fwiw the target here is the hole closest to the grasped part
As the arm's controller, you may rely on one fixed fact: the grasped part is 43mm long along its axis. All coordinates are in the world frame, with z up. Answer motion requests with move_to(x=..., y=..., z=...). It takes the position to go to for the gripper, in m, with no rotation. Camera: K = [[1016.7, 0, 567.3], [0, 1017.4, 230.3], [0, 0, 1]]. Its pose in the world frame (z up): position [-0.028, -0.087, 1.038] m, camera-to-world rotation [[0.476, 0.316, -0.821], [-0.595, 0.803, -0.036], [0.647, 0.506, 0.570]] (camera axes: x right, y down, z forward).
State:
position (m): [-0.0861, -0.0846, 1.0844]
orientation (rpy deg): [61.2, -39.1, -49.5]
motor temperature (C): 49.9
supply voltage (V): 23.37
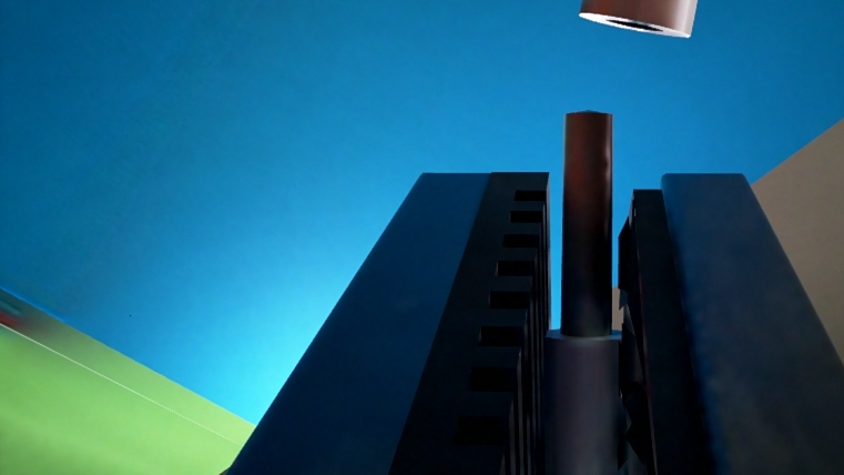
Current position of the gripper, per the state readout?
[-0.0861, -0.0846, 1.0844]
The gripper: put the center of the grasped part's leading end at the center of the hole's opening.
move_to(x=-0.0782, y=-0.0887, z=1.0786)
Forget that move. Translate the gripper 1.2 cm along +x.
move_to(x=-0.0741, y=-0.0846, z=1.0844)
